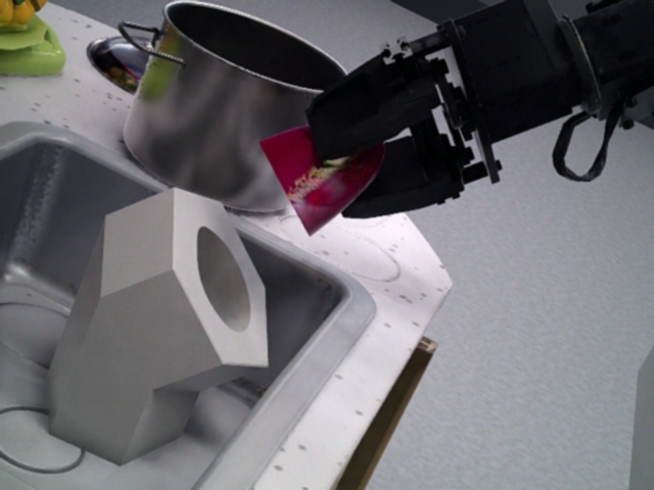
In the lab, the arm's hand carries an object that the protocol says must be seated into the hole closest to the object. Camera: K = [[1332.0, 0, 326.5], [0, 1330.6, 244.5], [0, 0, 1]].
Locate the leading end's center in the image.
(284, 189)
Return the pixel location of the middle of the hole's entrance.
(223, 278)
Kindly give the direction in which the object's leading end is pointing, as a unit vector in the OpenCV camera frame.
[-0.88, 0.47, 0.00]
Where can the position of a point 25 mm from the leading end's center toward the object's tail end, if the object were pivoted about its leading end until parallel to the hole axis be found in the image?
(340, 166)
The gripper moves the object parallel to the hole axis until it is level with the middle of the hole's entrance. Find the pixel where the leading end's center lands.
(209, 219)
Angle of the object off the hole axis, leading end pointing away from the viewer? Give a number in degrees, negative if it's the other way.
-18
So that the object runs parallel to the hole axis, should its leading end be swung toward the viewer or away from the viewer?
away
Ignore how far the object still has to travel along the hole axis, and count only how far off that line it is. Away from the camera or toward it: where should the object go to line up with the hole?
Toward it
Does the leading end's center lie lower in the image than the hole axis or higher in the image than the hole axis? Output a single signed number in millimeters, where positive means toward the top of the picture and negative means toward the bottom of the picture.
24
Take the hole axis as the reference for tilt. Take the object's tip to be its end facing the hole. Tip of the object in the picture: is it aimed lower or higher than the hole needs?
lower
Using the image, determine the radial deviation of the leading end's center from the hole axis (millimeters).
26 mm
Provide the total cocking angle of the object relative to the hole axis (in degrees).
19 degrees
